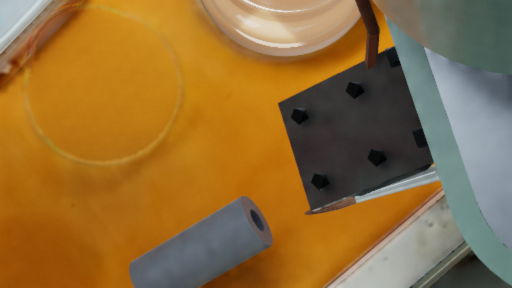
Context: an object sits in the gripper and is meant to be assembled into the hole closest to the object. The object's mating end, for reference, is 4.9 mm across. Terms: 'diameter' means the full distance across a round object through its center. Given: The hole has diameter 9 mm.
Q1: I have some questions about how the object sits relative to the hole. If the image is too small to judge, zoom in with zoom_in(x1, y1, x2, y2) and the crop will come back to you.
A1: zoom_in(240, 98, 430, 288)
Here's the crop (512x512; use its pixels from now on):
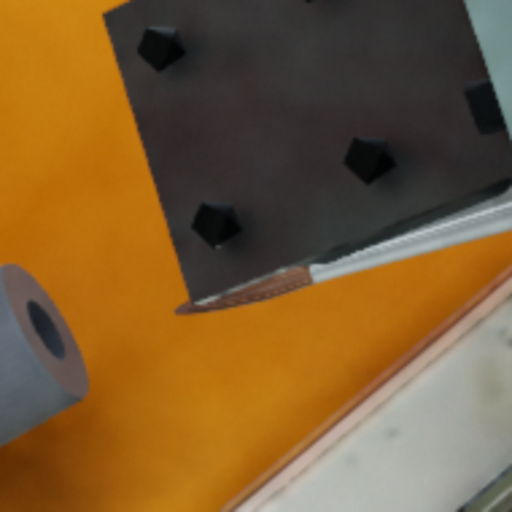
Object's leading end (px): [174, 312]
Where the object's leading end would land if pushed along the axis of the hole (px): [70, 372]
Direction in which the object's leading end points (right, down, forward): [-0.93, 0.31, 0.20]

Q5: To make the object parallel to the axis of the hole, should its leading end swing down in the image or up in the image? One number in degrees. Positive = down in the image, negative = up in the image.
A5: +13

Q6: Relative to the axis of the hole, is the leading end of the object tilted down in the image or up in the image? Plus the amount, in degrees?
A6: Up, 13°
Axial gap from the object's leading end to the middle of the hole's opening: 1.61 cm

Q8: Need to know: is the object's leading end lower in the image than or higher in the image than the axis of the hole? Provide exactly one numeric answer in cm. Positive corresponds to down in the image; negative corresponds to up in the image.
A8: +0.63
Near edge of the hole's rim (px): [37, 334]
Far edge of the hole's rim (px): [55, 325]
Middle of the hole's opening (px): [46, 330]
